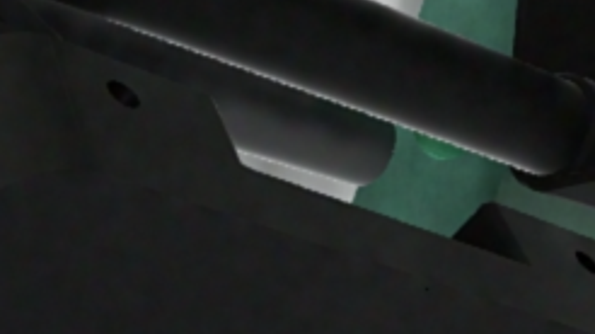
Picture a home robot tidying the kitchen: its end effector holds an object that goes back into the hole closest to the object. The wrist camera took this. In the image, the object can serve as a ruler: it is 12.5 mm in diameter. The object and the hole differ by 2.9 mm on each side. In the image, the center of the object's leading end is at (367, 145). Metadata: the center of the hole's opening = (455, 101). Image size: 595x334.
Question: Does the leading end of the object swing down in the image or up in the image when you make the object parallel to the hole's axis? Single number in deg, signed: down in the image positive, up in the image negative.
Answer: 1

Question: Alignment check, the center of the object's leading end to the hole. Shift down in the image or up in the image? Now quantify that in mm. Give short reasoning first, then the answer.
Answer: Leading end at (367, 145), hole at (455, 101)
Gap along the axis ≈ 13.4 mm
Pushed straight in, it lands at (431, 167)
Its miss has a component of 70.6 px down in the image
Scale that way ≈ 6.58 px/mm
Offset = 70.6 / 6.58 = 10.7 mm
=> up, 10.7 mm

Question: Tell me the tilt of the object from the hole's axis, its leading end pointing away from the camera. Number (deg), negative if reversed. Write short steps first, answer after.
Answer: Leading end at (367, 145)
30 mm back along its center line: (215, 96)
If it were straight, that would be at (209, 90)
The difference has a component of 7.6 px toward the camera
At about 4.13 px/mm, that's 7.6 / 4.13 = 1.8 mm
Its rear end leans asin(1.8 / 30) = 3° that way, so its leading end points away from the camera
=> 3
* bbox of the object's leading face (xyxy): [337, 104, 398, 187]
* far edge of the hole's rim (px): (417, 88)
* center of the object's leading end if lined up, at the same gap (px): (391, 77)
